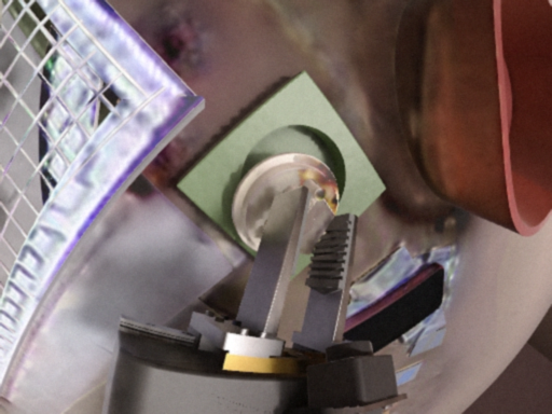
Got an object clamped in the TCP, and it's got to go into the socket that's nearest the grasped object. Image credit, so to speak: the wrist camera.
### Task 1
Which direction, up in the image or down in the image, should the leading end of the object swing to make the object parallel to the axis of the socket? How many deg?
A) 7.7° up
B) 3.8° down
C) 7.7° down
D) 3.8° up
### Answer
C
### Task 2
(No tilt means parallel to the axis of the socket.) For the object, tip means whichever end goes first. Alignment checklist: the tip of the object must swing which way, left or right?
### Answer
right
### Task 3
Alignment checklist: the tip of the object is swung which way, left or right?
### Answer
left
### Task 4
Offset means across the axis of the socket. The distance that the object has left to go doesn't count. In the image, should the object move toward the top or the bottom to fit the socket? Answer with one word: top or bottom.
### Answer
top
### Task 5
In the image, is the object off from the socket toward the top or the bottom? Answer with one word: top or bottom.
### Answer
bottom
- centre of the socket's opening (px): [296, 181]
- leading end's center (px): [286, 206]
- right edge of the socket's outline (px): [345, 179]
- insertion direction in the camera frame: [-0.26, -0.30, 0.92]
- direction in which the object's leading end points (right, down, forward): [-0.31, -0.42, 0.85]
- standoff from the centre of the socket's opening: 7.0 mm
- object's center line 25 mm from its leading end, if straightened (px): [301, 220]
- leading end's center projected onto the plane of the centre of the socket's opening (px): [283, 202]
